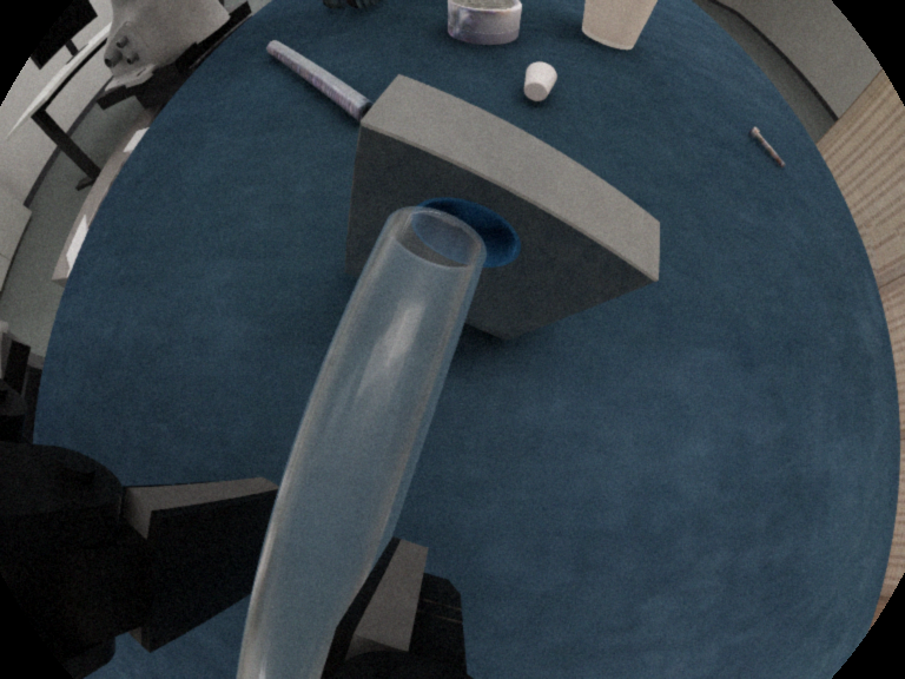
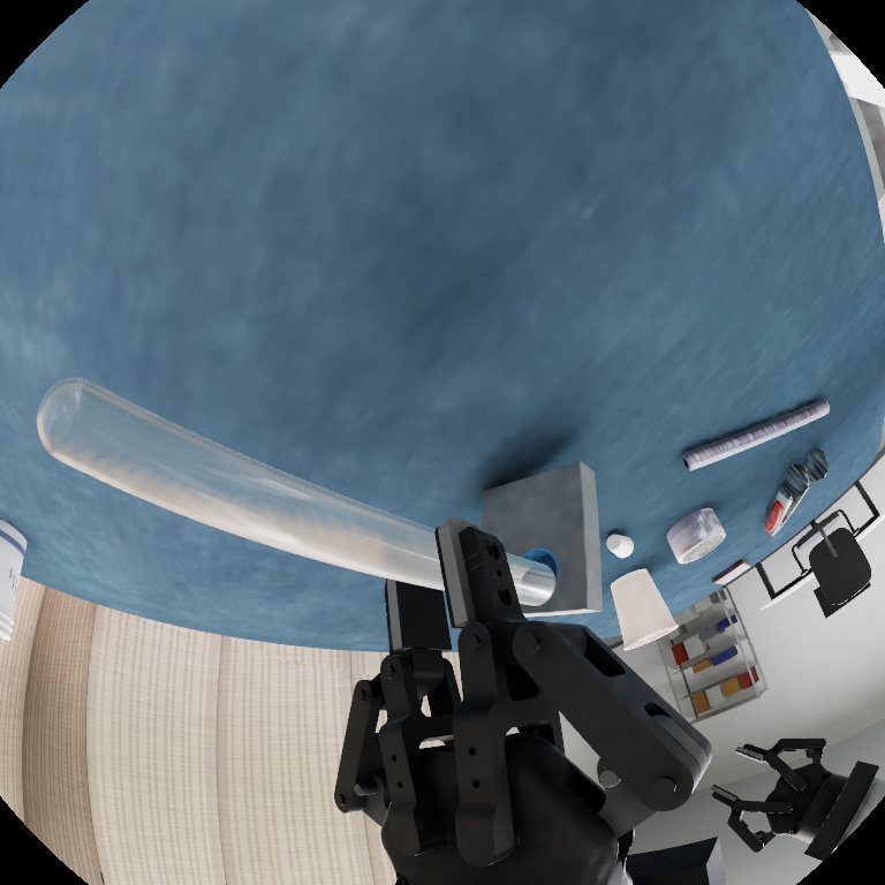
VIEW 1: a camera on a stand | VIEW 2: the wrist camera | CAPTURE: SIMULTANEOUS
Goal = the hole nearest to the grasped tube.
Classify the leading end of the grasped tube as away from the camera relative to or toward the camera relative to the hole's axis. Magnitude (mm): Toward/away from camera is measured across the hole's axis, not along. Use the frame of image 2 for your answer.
Toward, 8.5 mm
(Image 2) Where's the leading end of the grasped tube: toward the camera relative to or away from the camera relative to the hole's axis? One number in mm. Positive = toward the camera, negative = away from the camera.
8.5
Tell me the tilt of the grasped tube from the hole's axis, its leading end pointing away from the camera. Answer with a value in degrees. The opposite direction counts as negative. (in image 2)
0
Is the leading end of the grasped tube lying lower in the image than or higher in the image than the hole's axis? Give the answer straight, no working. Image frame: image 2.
Lower
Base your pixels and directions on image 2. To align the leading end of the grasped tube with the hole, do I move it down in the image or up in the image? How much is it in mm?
Up, 5.6 mm
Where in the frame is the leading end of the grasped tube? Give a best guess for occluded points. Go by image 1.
[436, 239]
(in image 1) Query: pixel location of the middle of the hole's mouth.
[464, 236]
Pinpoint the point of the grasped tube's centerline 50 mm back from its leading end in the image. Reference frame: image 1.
[342, 490]
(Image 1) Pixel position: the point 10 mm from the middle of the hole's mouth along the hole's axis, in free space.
[451, 271]
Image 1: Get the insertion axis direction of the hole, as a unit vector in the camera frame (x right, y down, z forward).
[0.31, -0.91, 0.27]
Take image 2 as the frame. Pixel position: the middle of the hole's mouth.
[536, 573]
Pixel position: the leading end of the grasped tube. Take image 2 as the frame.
[537, 584]
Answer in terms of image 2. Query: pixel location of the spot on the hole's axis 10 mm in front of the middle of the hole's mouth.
[525, 570]
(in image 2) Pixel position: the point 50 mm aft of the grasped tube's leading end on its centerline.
[468, 568]
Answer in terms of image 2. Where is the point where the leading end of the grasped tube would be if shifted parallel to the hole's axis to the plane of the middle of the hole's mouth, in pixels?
[546, 586]
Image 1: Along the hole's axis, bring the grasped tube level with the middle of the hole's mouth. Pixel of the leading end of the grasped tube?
[449, 207]
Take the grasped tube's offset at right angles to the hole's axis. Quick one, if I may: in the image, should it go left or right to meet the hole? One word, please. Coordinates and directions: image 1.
right
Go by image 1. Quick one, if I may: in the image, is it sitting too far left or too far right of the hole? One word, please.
left
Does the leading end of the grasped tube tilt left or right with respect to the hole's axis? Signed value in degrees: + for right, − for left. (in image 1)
0
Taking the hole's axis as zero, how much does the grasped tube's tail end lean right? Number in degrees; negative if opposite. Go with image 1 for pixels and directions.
0
